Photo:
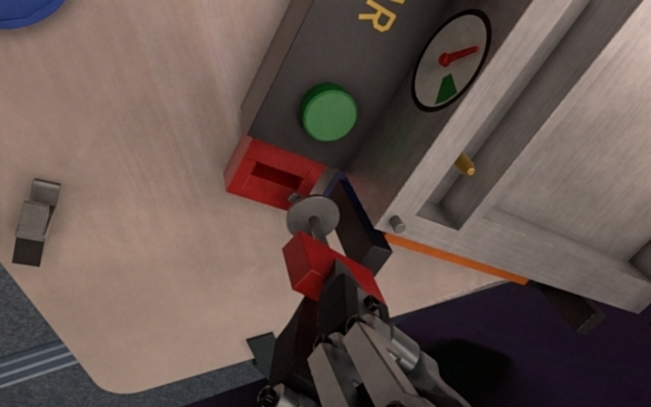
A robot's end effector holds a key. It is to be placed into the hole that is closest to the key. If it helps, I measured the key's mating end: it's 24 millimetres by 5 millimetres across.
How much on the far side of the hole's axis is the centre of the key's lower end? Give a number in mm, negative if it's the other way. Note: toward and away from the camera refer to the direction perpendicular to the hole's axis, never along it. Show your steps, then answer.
Leading end at [307, 202], hole at [278, 176]
Gap along the axis ≈ 14.5 mm
Pushed straight in, it lands at [301, 186]
Its miss has a component of 17.0 px to the far side
Scale that way ≈ 1.6 px/mm
Offset = 17.0 / 1.6 = 10.6 mm
Answer: 10.6
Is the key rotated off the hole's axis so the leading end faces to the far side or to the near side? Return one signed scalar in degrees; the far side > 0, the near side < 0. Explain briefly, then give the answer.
If it were straight, the key would be seen about 37° from end-on
It's seen about 37° from end-on
Its tail end leans 37 - 37 = 0°
Answer: 0
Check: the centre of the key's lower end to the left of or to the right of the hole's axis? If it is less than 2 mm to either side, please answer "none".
right
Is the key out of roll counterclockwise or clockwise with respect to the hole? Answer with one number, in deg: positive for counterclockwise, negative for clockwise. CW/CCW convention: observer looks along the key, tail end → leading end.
-13
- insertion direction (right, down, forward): [-0.24, -0.57, 0.79]
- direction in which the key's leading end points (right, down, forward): [-0.24, -0.56, 0.79]
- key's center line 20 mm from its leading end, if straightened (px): [316, 226]
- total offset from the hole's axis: 14.3 mm
